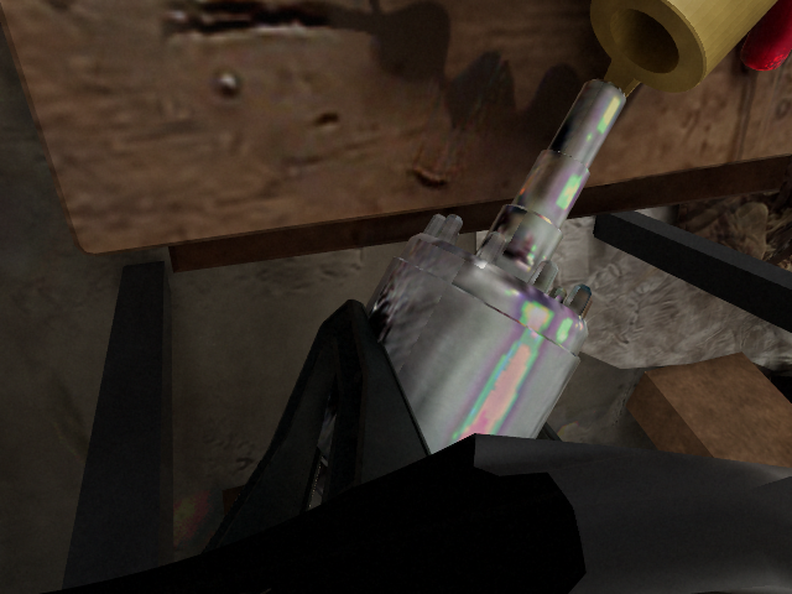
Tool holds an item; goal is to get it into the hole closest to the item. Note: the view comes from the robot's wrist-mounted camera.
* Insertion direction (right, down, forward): [0.68, -0.73, -0.08]
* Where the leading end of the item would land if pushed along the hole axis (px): [634, 60]
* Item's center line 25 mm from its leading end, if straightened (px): [538, 164]
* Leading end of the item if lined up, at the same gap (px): [613, 74]
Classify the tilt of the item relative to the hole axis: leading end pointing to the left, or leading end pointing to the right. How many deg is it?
14° left
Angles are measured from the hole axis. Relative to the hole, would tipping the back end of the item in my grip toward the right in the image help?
No
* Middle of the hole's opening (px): [643, 42]
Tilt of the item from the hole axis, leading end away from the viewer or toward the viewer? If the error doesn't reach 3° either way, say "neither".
neither
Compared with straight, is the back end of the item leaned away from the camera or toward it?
Toward the camera
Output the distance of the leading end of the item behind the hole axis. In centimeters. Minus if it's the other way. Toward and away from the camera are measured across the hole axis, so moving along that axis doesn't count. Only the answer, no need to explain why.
+0.86
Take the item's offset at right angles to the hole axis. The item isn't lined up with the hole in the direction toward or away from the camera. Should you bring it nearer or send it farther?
Nearer
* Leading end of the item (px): [606, 90]
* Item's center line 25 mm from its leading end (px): [557, 177]
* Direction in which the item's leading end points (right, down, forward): [0.49, -0.87, -0.04]
